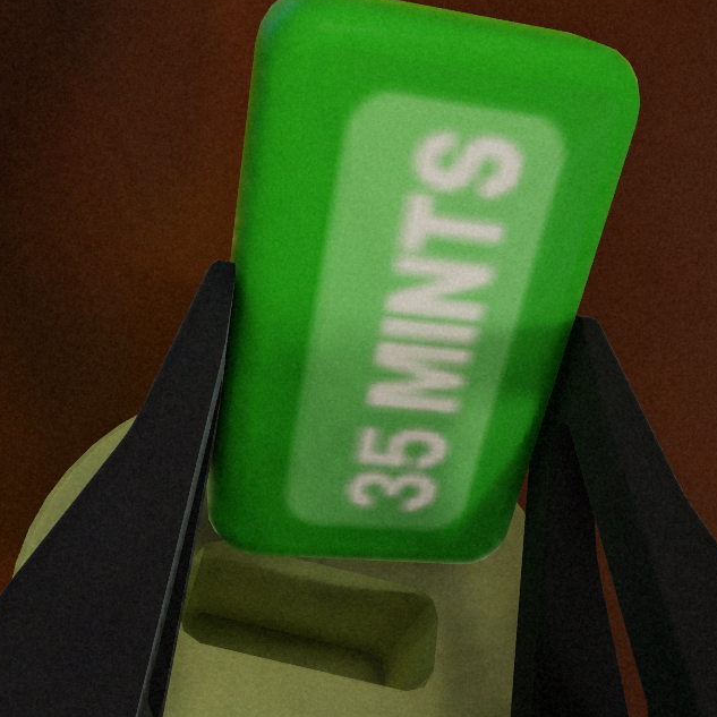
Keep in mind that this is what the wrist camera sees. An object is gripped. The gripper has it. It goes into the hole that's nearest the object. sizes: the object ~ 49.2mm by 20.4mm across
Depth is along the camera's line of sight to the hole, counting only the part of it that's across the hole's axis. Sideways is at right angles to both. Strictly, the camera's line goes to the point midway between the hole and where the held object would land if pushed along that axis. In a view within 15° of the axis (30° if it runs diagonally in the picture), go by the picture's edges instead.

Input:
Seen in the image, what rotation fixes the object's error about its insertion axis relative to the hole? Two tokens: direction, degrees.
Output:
clockwise 11

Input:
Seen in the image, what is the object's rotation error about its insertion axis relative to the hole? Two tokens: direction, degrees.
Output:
anticlockwise 11

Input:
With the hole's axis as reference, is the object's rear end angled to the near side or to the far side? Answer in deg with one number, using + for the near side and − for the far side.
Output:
-23

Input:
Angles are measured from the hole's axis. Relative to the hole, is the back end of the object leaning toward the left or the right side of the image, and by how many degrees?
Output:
Toward the left side, 15 degrees

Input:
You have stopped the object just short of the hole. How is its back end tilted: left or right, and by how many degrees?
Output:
Left, 15°

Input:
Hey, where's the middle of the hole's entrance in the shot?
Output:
(314, 614)

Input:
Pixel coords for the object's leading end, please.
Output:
(350, 535)

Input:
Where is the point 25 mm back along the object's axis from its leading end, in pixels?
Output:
(378, 403)

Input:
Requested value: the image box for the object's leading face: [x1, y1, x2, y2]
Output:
[219, 498, 484, 572]

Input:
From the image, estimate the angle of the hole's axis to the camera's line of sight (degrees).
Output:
26

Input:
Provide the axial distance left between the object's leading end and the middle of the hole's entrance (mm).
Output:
33.4

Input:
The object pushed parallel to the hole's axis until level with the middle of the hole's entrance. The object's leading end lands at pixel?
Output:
(306, 612)

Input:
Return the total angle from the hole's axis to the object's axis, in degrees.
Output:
27
